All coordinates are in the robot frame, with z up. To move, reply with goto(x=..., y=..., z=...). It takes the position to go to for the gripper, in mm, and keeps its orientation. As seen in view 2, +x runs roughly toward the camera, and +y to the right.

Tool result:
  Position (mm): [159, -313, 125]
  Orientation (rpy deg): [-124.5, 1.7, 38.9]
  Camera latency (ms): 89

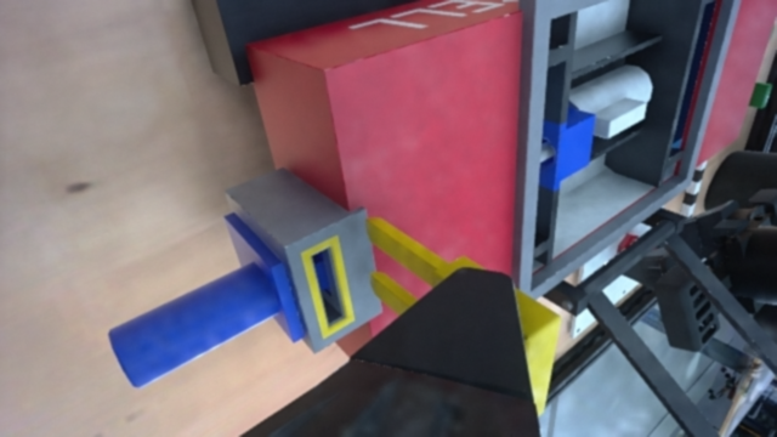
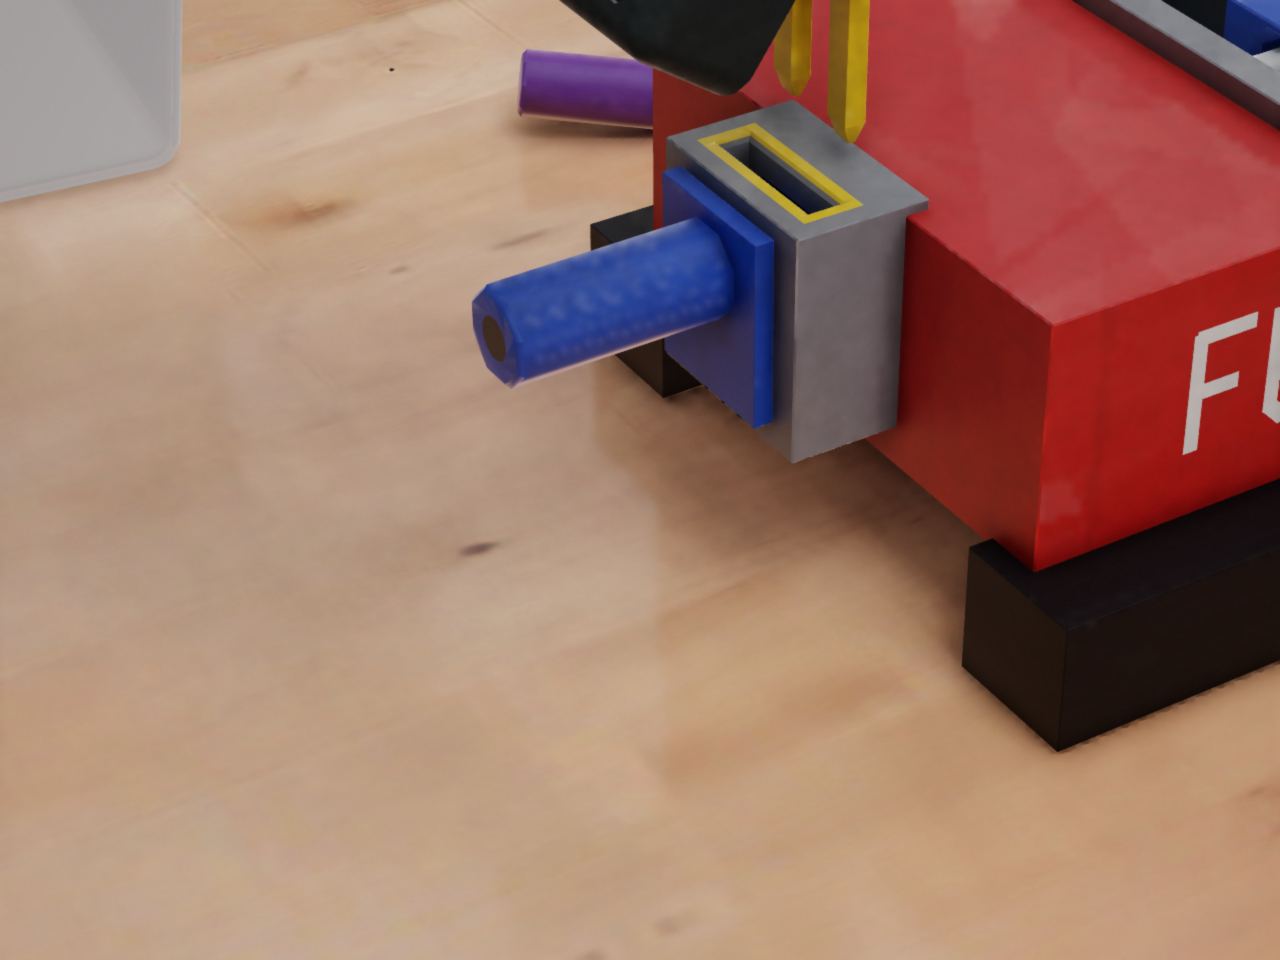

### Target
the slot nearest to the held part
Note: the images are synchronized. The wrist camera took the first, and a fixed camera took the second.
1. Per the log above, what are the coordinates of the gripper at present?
[159, -313, 125]

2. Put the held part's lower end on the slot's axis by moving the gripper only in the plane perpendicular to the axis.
goto(x=174, y=-319, z=125)
